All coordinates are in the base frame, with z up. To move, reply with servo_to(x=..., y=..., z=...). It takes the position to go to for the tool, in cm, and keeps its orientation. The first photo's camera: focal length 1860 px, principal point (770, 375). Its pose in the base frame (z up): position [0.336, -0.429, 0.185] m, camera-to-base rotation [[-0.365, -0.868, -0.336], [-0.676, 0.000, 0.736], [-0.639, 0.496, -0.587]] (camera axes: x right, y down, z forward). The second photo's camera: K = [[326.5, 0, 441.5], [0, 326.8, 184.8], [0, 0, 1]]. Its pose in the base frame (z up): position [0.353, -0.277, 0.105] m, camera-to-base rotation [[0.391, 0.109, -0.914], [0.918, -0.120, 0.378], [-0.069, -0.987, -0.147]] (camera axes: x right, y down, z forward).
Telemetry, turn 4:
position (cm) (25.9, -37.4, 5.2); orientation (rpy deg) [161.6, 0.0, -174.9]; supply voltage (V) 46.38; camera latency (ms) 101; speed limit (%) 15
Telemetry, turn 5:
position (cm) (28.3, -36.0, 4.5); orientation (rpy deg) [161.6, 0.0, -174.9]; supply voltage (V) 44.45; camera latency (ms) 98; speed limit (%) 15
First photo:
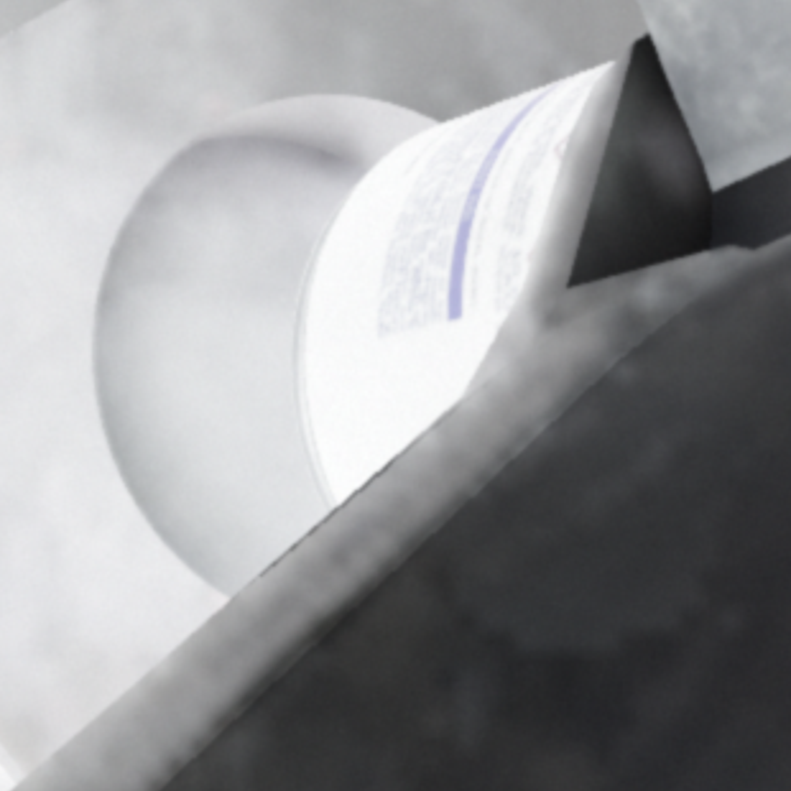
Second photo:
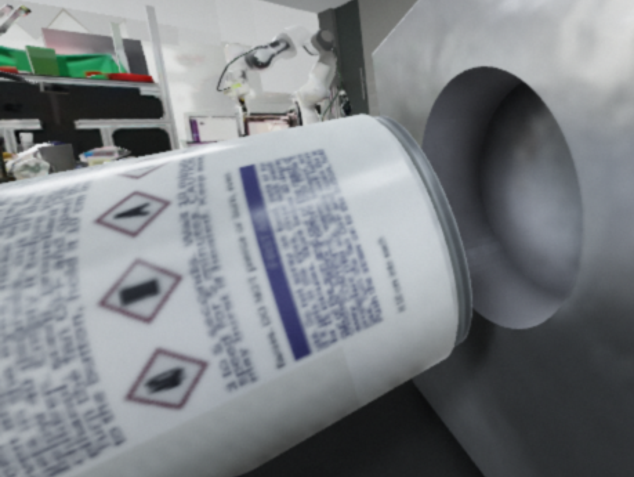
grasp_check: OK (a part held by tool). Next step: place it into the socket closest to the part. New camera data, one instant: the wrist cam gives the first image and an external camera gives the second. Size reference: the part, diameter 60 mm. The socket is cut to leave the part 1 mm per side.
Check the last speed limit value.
15%

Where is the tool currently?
(28.3, -36.0, 4.5)

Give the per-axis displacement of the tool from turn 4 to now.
(2.4, 1.4, -0.7)

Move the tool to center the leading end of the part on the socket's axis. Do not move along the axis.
servo_to(x=29.2, y=-35.9, z=5.2)

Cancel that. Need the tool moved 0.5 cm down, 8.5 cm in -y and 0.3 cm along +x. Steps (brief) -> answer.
Now at (28.3, -36.0, 4.5)
Move by (0.3, -8.5, -0.5)
x: 28.3 + 0.3 = 28.6
y: -36.0 - 8.5 = -44.5
z: 4.5 - 0.5 = 4.0
Answer: servo_to(x=28.6, y=-44.5, z=4.0)
